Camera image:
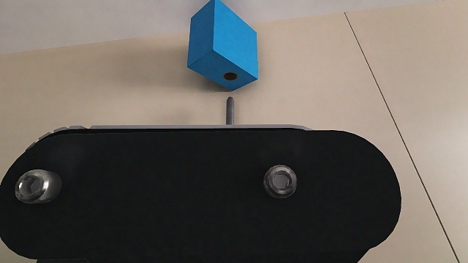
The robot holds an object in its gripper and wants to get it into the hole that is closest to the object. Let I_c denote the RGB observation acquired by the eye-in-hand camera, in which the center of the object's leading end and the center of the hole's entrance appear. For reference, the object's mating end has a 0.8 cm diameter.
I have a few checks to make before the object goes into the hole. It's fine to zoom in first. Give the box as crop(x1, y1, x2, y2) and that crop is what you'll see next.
crop(180, 30, 280, 130)
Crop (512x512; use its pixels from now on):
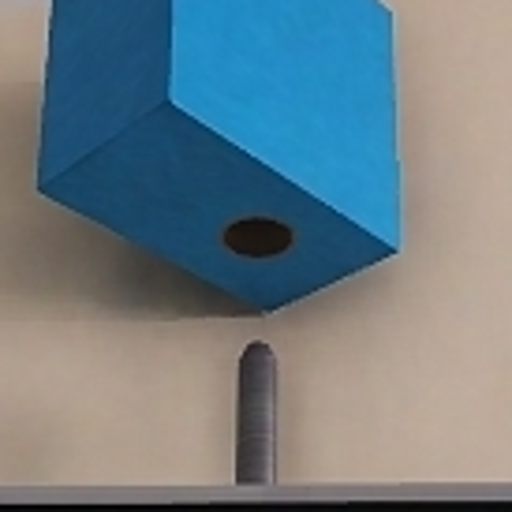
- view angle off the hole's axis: 57°
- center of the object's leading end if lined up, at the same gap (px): (257, 340)
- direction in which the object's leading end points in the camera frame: [0.00, -0.90, 0.43]
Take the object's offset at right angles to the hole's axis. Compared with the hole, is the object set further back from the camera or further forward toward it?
Further back
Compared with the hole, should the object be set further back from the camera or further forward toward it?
Further forward
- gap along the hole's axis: 22.9 mm
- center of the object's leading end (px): (258, 347)
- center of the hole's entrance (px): (257, 238)
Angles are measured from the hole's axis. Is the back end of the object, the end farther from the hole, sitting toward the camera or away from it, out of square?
Toward the camera
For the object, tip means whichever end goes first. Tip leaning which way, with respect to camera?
Away from the camera.
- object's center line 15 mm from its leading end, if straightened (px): (257, 418)
